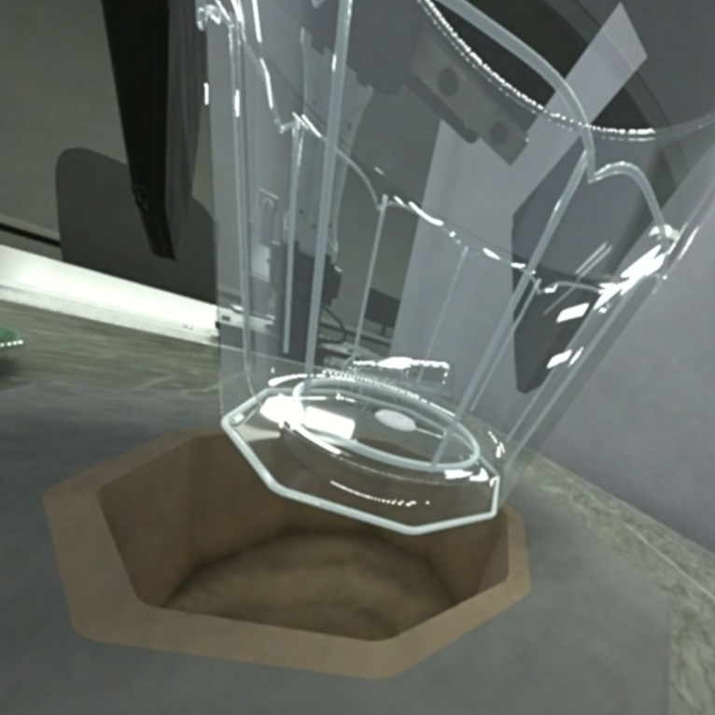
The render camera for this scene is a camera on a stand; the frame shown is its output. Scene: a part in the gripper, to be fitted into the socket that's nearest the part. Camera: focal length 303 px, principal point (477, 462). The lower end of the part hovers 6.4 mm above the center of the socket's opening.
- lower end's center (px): (386, 448)
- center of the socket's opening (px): (358, 490)
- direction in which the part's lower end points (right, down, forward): [-0.40, 0.84, 0.36]
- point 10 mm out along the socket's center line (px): (367, 448)
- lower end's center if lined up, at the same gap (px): (364, 464)
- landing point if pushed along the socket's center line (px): (381, 471)
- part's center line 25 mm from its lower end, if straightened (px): (410, 347)
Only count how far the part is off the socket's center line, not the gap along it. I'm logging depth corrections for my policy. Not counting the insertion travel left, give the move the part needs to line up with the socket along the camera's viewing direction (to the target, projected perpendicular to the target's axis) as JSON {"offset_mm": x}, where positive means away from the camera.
{"offset_mm": -12}
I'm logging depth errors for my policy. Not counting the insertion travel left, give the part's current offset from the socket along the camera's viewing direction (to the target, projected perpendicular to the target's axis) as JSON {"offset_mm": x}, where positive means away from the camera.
{"offset_mm": 12}
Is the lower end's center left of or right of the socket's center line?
right
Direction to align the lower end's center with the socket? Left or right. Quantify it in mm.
4 mm left
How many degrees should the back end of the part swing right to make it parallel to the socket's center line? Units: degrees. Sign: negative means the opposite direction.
-4
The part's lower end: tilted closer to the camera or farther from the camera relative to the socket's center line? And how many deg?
5 degrees farther
